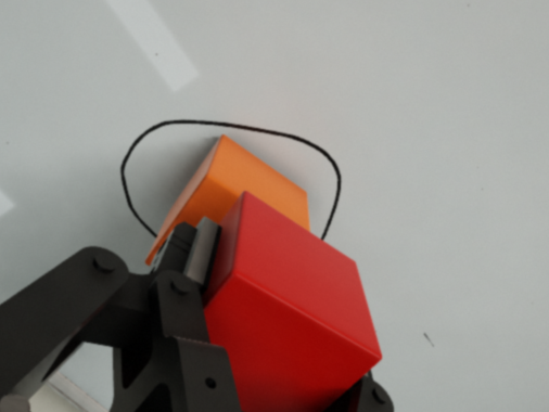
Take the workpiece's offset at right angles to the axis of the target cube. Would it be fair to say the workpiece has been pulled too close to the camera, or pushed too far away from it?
pulled
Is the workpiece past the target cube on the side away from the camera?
No
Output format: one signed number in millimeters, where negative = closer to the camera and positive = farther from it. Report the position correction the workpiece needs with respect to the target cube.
4.2
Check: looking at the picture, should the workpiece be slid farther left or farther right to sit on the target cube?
Farther left
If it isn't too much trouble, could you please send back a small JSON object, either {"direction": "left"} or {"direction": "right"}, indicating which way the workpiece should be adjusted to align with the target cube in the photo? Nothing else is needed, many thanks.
{"direction": "left"}
